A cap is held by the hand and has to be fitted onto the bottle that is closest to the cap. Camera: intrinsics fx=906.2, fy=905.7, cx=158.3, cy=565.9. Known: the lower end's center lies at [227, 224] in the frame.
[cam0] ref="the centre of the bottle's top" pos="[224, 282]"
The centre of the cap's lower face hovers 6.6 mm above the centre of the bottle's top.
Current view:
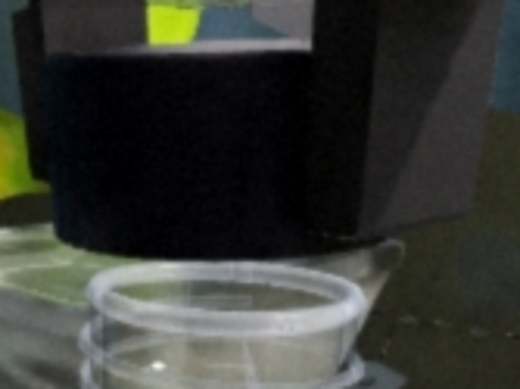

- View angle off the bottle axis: 80°
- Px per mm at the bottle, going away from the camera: 1.6
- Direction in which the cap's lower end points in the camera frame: [0.03, 0.86, 0.51]
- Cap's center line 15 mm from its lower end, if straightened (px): [235, 77]
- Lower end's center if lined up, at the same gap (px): [227, 224]

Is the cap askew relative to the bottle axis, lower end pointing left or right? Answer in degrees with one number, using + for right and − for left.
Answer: 3

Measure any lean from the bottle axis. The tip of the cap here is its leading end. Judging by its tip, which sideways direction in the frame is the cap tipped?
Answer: Right

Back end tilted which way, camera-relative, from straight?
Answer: Toward the camera.
